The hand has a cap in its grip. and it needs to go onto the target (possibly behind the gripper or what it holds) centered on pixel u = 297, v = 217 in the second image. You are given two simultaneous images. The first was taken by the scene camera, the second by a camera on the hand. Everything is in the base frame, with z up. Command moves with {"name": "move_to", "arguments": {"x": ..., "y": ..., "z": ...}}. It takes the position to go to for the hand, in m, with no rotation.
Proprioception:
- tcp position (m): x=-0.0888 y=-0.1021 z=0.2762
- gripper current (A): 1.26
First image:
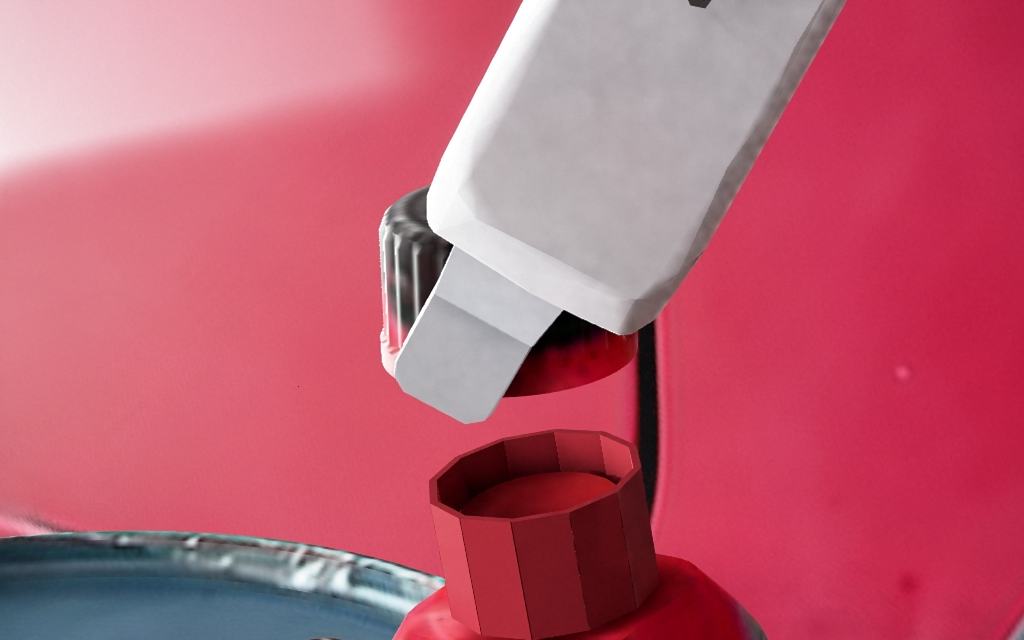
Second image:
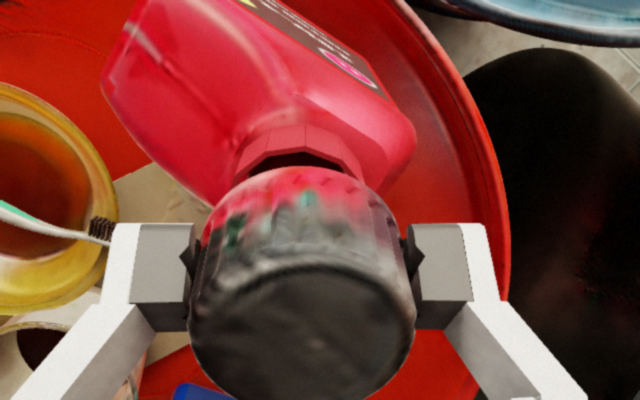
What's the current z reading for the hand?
0.2762

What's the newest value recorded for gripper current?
1.26 A
